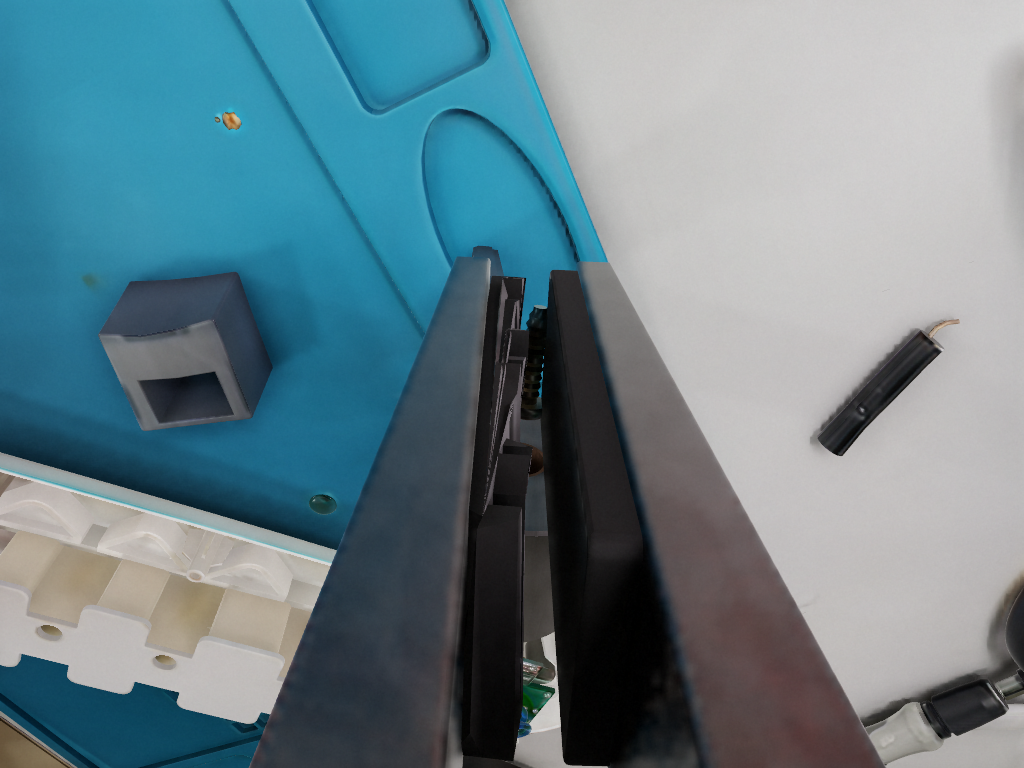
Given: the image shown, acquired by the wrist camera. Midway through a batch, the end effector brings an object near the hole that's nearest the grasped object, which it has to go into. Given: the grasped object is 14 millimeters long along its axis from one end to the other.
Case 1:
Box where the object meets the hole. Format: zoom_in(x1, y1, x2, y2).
zoom_in(390, 230, 710, 550)
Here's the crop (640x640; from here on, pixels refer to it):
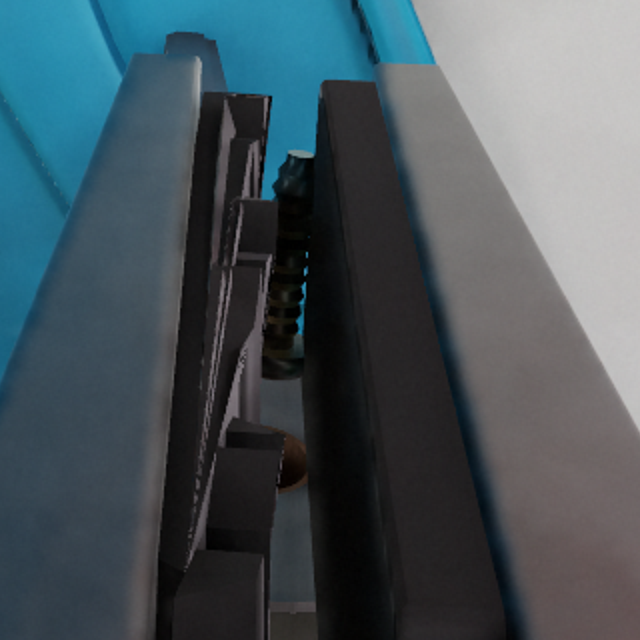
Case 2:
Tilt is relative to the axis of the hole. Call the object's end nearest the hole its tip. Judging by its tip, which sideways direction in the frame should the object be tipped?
Left
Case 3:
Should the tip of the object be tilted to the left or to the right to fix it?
The tip should be tilted to the left.
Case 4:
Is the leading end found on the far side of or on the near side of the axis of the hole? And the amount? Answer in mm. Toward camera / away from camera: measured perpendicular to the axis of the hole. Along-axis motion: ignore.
Near side, 2.5 mm
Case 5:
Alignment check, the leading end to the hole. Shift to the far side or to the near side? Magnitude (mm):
Far side, 2.5 mm
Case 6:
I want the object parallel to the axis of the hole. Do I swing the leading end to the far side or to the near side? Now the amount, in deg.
Far side, 11°
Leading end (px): [269, 371]
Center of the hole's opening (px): [257, 457]
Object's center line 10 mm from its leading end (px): [295, 215]
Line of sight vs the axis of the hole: 51°
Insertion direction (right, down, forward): [-0.15, 0.82, 0.55]
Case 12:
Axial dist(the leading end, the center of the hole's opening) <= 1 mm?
No
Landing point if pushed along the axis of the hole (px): [247, 481]
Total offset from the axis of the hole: 2.5 mm
